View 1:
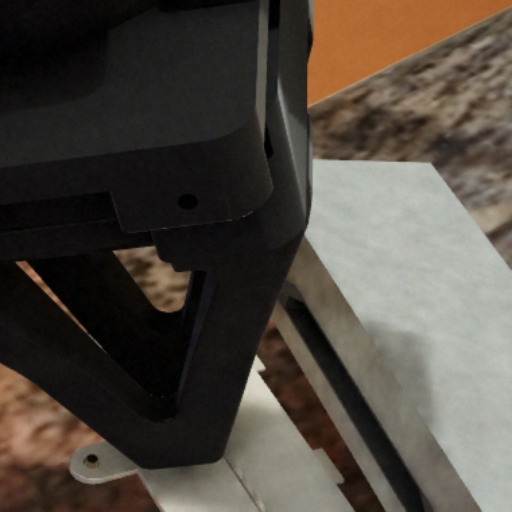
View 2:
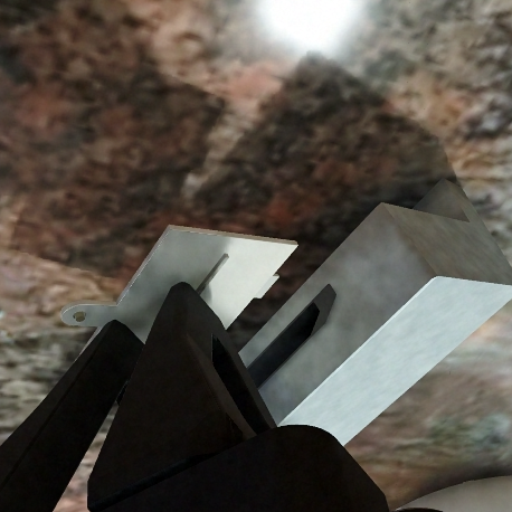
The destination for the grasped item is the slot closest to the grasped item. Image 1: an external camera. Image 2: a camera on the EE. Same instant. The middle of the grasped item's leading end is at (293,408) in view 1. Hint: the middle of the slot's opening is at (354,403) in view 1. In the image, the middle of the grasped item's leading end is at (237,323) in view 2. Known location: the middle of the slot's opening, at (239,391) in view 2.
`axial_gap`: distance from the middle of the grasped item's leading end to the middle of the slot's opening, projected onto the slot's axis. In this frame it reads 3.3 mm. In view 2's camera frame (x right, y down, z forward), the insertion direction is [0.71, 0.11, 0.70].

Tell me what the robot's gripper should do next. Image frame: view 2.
Tilt the grasped item's rear end 12° toward the camera, pivoting on its leading end. Roll it 4° counterclockwise, as seen from its rear end. Move the grasped item 15.9 mm down in the image and 2.6 mm away from the camera. Then slide it straight in.
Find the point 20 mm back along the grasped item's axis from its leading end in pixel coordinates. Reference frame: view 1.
(195,435)
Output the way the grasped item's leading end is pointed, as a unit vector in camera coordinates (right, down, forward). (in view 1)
[0.86, -0.20, 0.48]
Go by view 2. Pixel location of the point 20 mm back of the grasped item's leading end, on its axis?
(163,318)
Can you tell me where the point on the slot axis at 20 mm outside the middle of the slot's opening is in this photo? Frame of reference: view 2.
(177,394)
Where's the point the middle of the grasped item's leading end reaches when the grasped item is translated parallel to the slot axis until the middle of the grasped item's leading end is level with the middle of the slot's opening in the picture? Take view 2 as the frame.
(247,323)
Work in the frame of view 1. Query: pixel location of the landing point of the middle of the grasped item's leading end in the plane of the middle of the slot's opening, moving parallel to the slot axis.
(309,407)
